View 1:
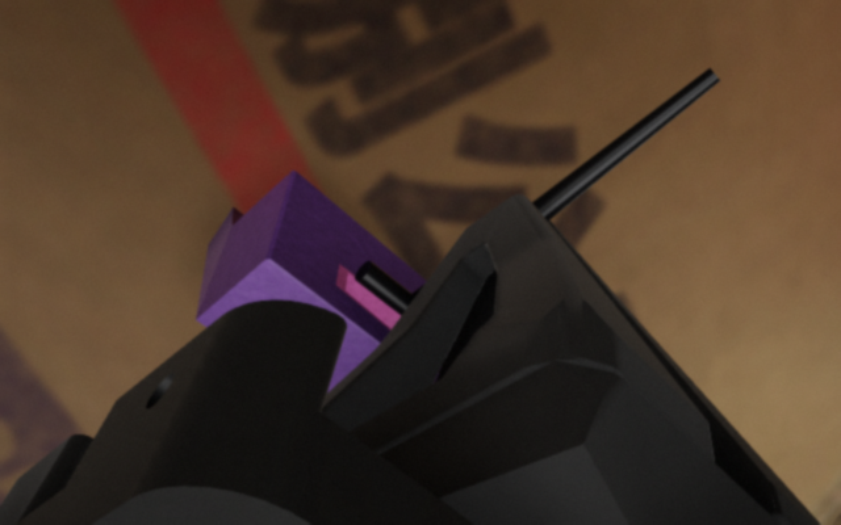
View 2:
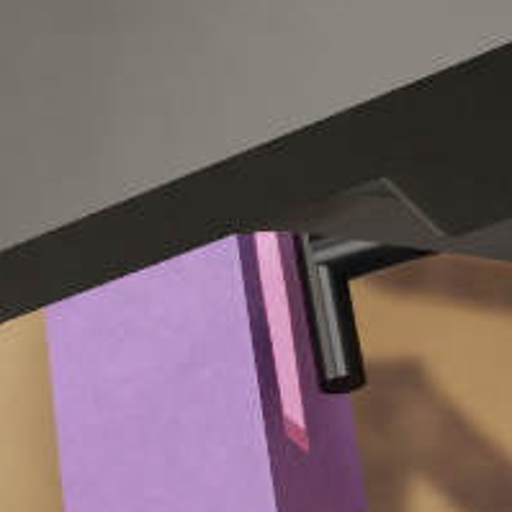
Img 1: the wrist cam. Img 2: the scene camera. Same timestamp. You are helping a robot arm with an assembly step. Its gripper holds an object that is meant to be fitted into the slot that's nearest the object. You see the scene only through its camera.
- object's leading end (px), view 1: x=405, y=317
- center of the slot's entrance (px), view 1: x=399, y=322
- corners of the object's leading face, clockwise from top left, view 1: x=355, y=271, x=453, y=347, x=453, y=361, x=354, y=284
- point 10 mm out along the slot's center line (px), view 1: x=434, y=296
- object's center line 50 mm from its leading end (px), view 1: x=605, y=160
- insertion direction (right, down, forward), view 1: [-0.72, 0.55, 0.42]
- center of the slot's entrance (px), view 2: x=274, y=290
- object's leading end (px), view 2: x=296, y=265
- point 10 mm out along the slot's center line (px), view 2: x=369, y=263
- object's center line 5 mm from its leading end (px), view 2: x=344, y=251
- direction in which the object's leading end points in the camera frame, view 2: [-0.86, 0.25, 0.45]
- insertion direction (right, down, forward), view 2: [-0.84, 0.25, 0.48]
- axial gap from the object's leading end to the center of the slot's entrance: 3 mm
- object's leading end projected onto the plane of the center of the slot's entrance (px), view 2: x=266, y=274
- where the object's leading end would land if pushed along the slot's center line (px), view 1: x=394, y=325
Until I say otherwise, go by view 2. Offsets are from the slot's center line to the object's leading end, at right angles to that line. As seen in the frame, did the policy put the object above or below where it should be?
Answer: Above
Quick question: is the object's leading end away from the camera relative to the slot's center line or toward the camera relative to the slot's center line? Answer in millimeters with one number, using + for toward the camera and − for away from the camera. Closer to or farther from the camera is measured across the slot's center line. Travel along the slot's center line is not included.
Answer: 1
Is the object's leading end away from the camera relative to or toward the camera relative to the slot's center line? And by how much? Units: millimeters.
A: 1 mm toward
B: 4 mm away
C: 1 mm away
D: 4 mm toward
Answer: A
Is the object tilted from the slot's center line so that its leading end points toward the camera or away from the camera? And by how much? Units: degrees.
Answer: toward, 2 deg
